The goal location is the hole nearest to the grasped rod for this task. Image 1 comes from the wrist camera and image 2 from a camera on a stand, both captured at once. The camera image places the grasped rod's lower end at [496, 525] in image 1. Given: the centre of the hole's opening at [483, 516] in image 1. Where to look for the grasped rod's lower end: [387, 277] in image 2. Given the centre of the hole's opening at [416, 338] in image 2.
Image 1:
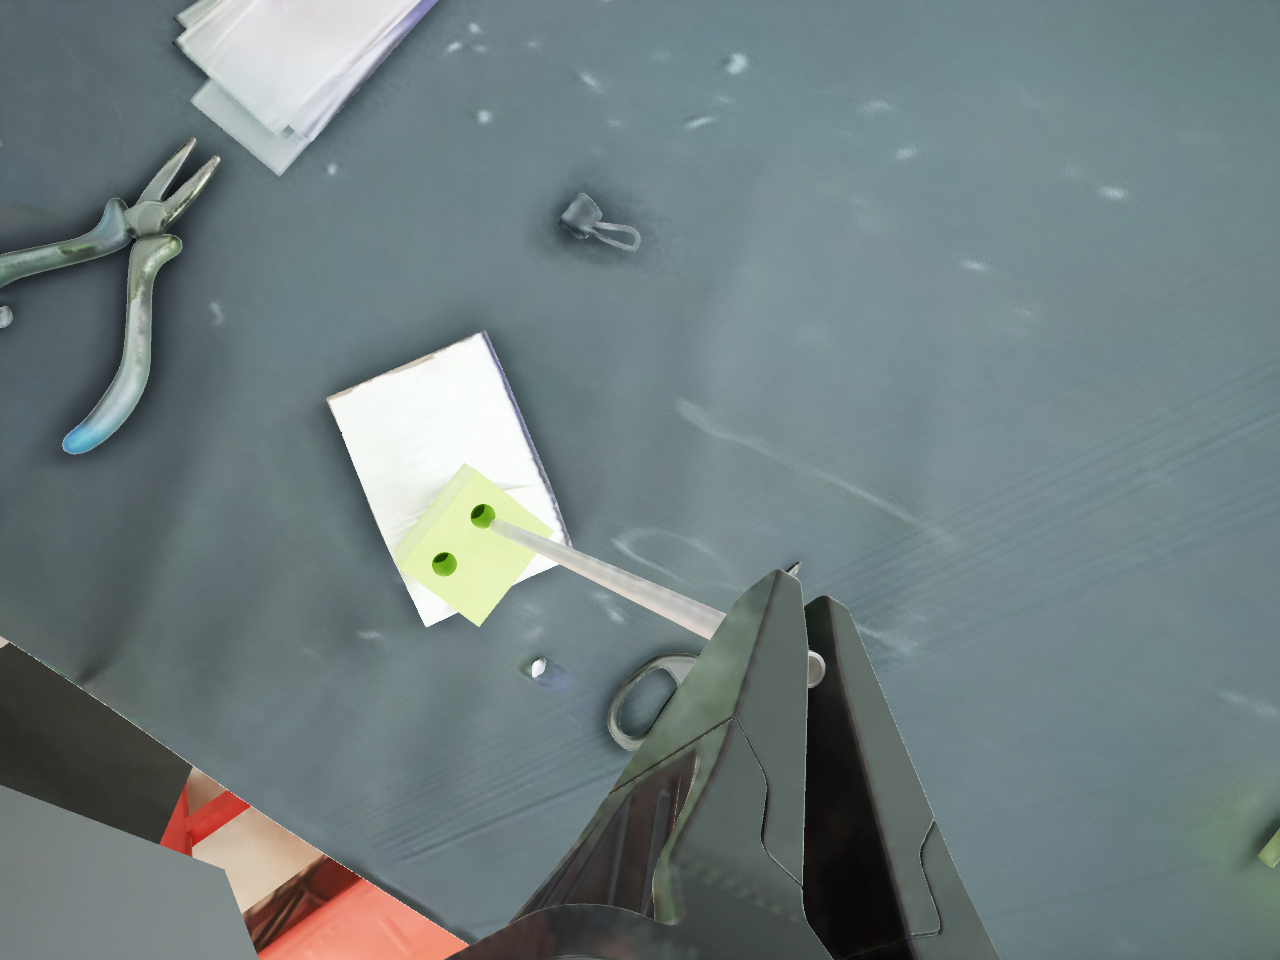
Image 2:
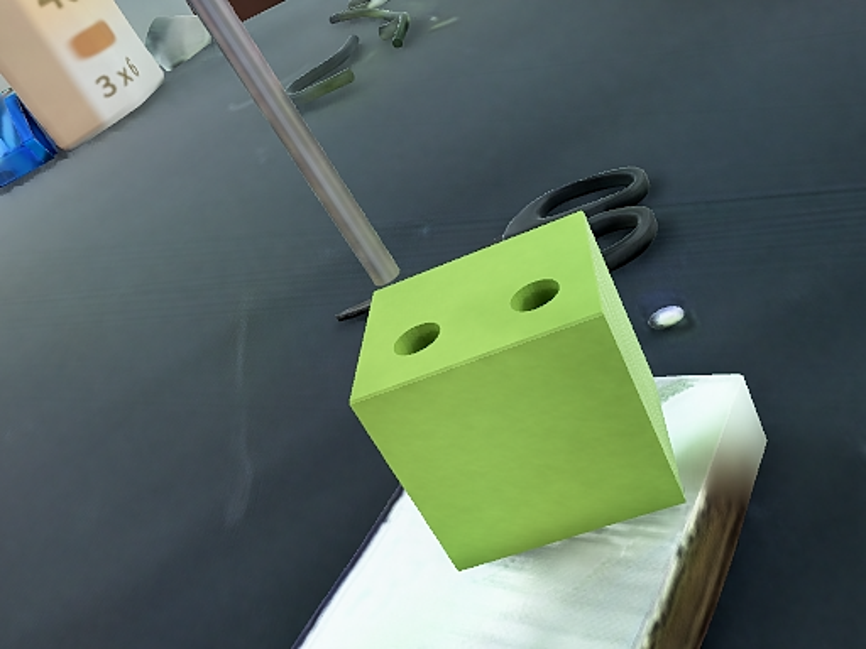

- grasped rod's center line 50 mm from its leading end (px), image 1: [525, 539]
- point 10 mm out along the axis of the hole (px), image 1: [486, 519]
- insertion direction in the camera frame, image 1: [-0.28, -0.08, 0.96]
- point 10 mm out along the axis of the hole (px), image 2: [391, 293]
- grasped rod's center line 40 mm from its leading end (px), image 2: [256, 74]
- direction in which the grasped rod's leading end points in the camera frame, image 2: [0.48, 0.76, 0.44]
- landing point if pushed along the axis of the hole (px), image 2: [416, 327]
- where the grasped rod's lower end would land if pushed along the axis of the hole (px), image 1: [492, 521]
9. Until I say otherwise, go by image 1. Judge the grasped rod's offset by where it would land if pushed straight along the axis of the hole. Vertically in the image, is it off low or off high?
Low
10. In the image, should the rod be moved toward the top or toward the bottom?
Top
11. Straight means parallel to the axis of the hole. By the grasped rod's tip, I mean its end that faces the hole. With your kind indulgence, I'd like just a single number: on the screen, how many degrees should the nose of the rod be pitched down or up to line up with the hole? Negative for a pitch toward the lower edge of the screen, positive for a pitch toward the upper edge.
+2.2°
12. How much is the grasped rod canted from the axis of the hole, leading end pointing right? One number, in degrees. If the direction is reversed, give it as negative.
-2.5
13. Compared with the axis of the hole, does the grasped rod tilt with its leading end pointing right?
no
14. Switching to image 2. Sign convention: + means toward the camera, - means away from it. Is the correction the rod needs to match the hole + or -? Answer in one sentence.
The correction is +.
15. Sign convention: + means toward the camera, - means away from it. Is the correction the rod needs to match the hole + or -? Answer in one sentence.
The correction is +.
